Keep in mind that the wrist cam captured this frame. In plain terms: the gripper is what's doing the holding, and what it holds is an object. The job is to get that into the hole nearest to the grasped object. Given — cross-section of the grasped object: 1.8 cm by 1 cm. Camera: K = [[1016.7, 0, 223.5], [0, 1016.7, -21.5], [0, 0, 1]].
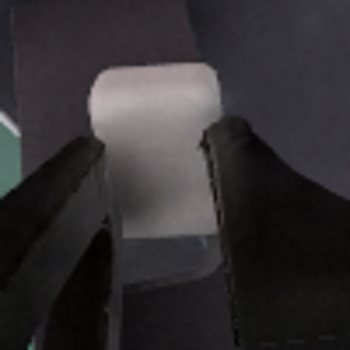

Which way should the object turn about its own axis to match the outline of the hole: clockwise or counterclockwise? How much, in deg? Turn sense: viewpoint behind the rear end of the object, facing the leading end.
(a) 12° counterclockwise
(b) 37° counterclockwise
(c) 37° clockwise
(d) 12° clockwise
a
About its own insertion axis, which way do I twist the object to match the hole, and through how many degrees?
Counterclockwise, through 12 degrees.
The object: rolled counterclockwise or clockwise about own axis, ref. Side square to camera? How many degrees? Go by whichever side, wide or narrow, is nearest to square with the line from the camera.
Clockwise, 11°
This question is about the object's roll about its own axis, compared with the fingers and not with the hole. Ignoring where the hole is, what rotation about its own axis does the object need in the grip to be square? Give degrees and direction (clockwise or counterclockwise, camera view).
6° counterclockwise
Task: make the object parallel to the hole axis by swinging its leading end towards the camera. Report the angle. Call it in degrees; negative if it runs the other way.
-18
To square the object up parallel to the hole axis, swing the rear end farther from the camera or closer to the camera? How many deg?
Closer, 18°
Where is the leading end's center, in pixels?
(175,222)
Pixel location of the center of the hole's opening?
(132,241)
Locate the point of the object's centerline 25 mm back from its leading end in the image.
(151,81)
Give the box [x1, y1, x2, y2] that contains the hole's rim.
[60, 194, 206, 291]
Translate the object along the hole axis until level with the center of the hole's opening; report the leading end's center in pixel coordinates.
(176,230)
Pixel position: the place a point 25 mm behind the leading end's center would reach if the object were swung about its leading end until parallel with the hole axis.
(153,119)
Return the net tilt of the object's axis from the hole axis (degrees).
18°
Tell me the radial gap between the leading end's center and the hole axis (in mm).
6.9 mm
